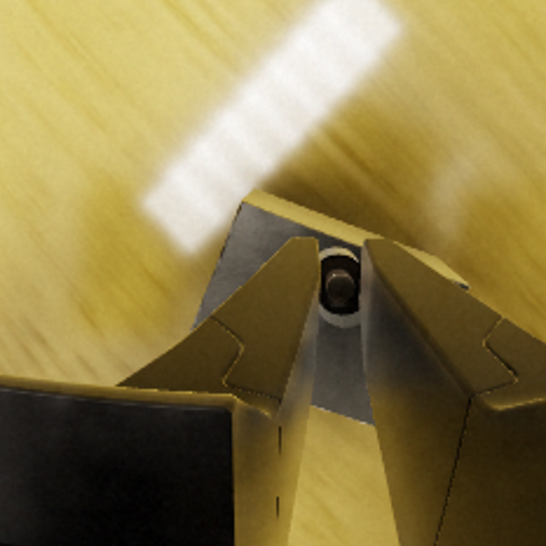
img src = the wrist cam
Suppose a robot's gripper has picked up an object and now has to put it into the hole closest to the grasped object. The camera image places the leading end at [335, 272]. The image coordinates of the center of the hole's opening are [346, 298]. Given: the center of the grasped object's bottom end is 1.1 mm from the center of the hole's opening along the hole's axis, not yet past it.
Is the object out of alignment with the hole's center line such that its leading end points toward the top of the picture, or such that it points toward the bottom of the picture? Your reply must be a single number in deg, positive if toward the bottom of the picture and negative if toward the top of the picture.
-1

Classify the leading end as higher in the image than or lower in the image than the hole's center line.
higher

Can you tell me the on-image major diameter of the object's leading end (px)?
51

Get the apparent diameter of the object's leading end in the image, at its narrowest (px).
49

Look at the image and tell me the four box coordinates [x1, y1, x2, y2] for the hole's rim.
[316, 269, 376, 327]

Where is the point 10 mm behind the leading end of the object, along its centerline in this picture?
[339, 284]

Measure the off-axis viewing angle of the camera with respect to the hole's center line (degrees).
13

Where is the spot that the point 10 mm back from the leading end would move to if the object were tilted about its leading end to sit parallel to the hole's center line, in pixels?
[338, 283]

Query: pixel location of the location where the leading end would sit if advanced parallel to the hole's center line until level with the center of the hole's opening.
[334, 270]
